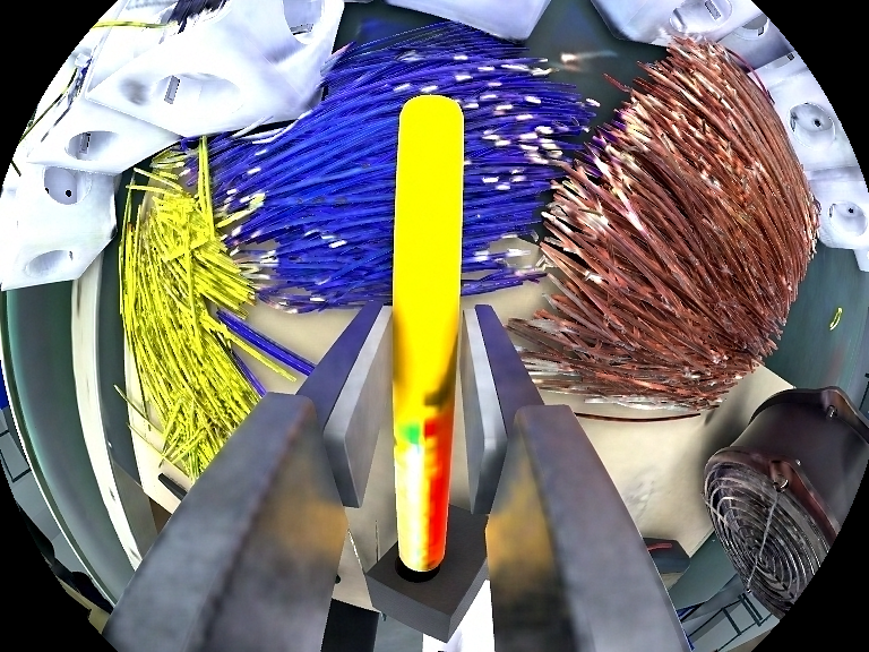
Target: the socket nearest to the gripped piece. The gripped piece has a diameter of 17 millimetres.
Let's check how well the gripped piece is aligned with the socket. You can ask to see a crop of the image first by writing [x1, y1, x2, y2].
[300, 370, 540, 610]
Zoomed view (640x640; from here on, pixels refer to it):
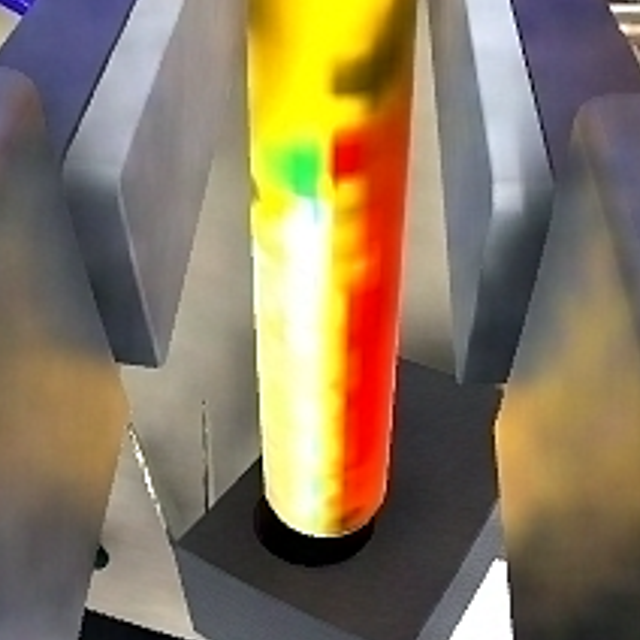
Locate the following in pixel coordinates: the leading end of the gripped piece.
(325, 497)
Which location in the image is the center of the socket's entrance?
(313, 519)
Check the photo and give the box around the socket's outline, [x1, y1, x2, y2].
[252, 475, 374, 566]
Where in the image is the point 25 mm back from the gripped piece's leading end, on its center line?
(326, 383)
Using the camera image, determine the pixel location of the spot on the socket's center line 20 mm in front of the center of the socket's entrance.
(311, 441)
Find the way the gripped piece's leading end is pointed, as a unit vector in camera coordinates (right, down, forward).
[-0.03, 0.98, 0.18]
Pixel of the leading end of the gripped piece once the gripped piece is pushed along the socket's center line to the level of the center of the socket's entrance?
(325, 530)
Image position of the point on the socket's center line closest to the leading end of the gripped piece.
(312, 486)
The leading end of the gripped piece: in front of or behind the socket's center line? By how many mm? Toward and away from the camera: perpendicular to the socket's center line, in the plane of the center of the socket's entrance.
2.2 mm in front
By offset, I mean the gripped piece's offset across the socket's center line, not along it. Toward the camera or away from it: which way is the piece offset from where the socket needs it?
Toward
